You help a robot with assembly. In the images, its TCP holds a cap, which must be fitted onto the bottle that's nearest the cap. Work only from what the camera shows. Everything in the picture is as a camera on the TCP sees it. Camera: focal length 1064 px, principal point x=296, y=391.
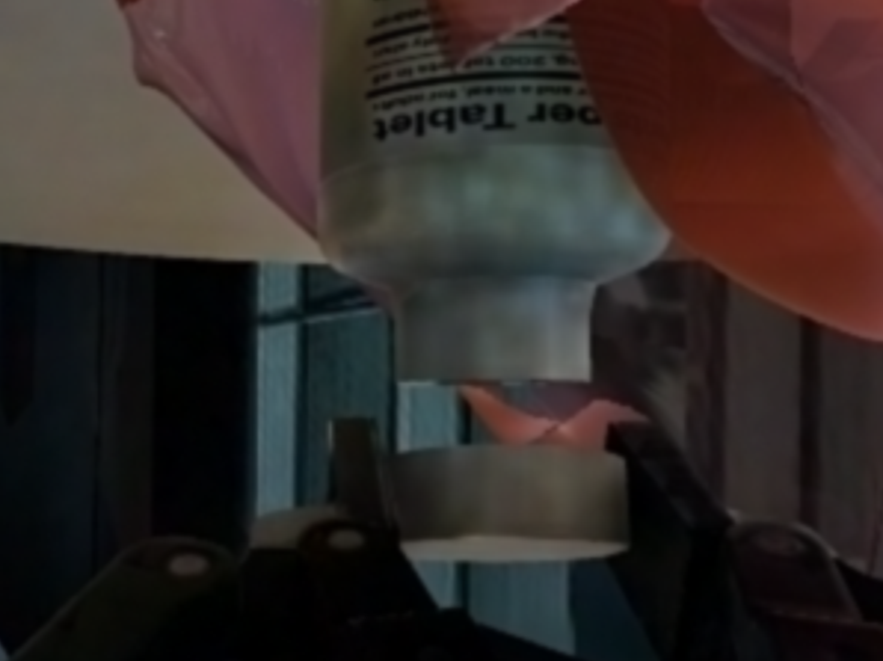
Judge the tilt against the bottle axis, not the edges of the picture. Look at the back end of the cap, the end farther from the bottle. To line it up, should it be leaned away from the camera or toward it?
Away

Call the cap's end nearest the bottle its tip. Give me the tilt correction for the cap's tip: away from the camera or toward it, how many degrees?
Toward the camera, 13°

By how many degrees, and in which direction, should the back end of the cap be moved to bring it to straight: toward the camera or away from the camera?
13°, away from the camera
